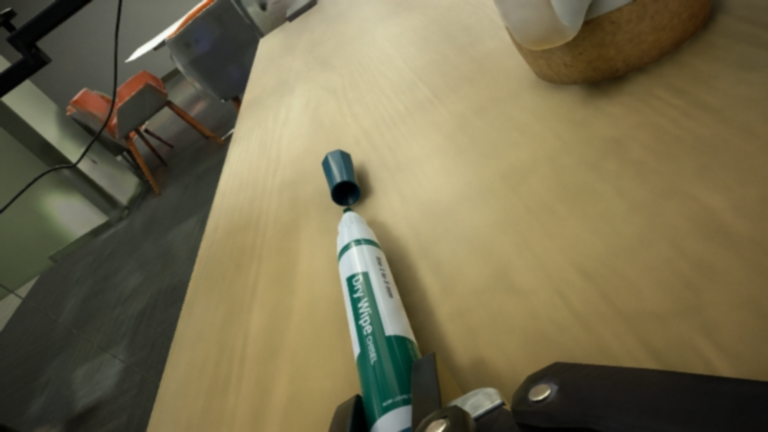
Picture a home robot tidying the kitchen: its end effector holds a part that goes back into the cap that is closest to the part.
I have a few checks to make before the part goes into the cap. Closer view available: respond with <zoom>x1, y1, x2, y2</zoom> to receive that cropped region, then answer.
<zoom>290, 160, 390, 260</zoom>
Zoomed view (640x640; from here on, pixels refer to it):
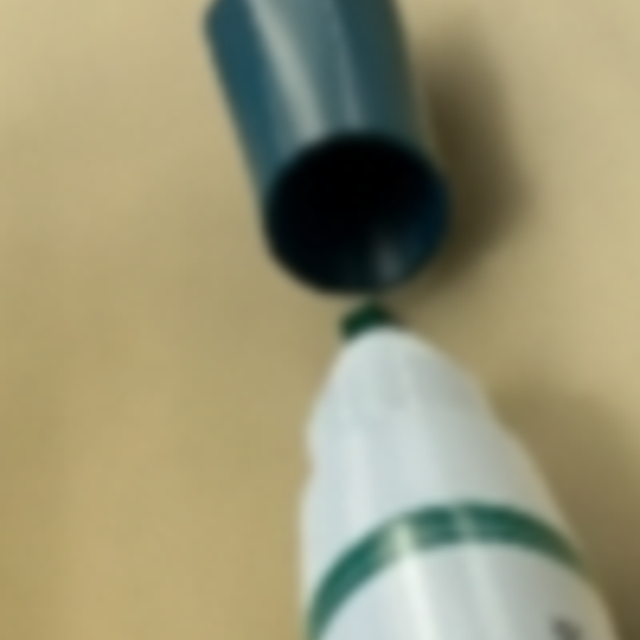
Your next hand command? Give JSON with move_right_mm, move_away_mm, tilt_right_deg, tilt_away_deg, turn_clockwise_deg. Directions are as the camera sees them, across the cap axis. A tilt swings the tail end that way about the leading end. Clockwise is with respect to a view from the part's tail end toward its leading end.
{"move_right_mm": 0.7, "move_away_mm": 1.8, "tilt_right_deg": 0, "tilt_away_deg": 0, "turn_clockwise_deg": 0}
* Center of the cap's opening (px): (356, 214)
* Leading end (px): (376, 324)
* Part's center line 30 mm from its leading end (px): (441, 564)
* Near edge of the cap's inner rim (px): (336, 140)
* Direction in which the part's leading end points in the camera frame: [-0.20, -0.50, 0.84]
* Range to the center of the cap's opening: 23.0 cm
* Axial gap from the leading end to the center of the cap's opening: 19 mm
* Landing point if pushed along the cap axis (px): (342, 196)
